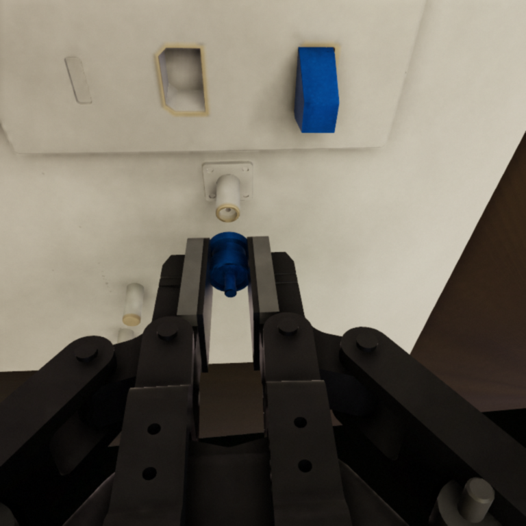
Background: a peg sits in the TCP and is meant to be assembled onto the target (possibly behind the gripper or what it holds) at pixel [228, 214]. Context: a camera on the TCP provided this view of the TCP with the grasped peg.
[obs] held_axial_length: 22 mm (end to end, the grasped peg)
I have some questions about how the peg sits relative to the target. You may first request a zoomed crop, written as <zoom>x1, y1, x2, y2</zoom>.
<zoom>110, 170, 270, 330</zoom>
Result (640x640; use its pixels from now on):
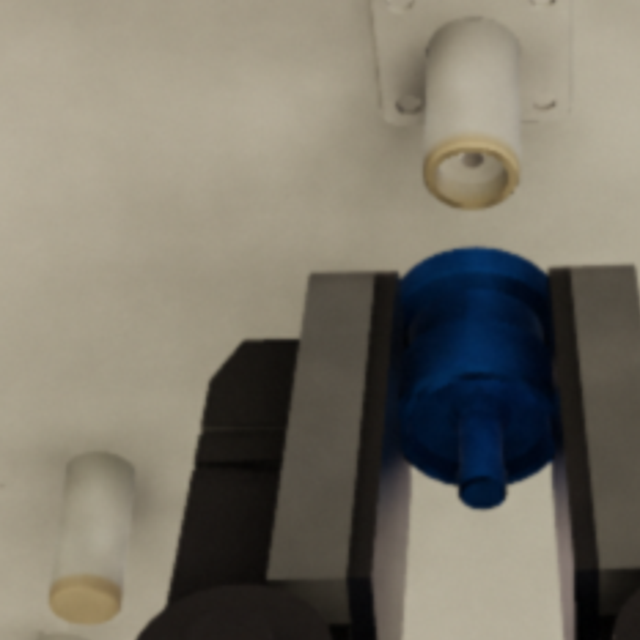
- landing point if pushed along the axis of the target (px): (474, 217)
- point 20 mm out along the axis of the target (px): (476, 365)
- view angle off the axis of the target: 46°
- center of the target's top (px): (472, 178)
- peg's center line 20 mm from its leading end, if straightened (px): (479, 506)
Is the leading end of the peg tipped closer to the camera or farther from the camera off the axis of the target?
farther
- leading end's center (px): (475, 306)
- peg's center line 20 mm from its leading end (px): (479, 479)
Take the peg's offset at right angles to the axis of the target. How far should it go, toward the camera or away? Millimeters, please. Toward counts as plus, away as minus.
+5 mm
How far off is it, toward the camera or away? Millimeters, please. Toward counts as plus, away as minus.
-5 mm
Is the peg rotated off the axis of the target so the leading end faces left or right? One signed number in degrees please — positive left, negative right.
0
